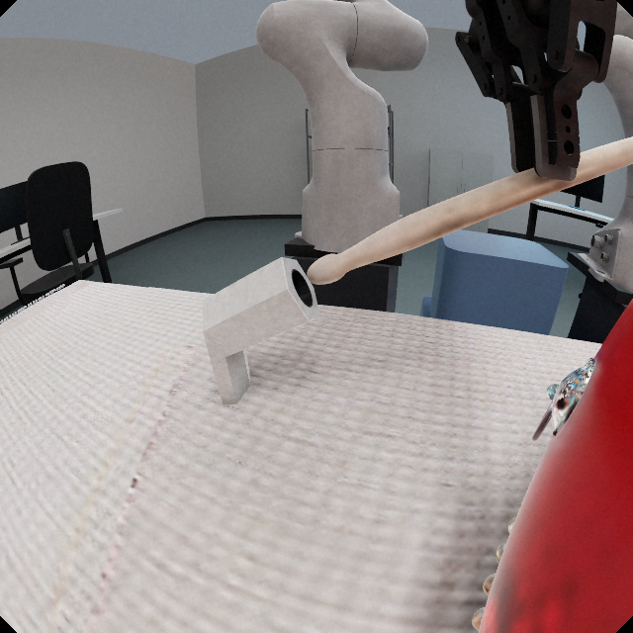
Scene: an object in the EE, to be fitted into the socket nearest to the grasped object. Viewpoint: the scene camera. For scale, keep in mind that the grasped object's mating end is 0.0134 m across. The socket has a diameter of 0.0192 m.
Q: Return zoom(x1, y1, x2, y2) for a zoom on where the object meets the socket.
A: zoom(270, 190, 420, 340)
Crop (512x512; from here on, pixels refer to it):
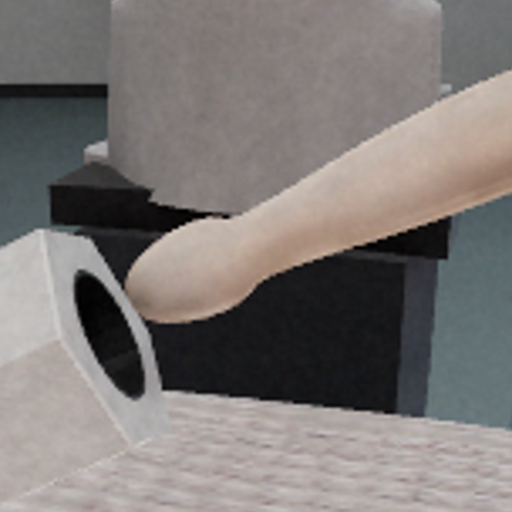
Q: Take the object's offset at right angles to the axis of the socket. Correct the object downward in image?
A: Yes
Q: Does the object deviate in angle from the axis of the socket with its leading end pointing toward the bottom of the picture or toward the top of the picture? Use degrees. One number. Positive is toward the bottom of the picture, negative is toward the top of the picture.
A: -1
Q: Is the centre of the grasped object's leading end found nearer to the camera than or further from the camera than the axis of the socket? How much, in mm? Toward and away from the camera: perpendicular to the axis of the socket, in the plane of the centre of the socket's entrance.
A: nearer, 1.2 mm
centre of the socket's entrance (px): (110, 334)
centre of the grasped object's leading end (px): (130, 300)
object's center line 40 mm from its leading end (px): (397, 182)
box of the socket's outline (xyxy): [75, 274, 143, 395]
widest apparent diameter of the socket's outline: 132 px
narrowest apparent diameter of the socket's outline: 42 px
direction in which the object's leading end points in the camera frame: [-0.89, 0.37, 0.28]
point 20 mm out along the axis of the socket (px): (236, 275)
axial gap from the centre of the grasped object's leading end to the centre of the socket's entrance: 5.2 mm
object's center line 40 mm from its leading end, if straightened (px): (395, 178)
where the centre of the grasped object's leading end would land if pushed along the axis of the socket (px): (98, 315)
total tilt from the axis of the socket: 2°
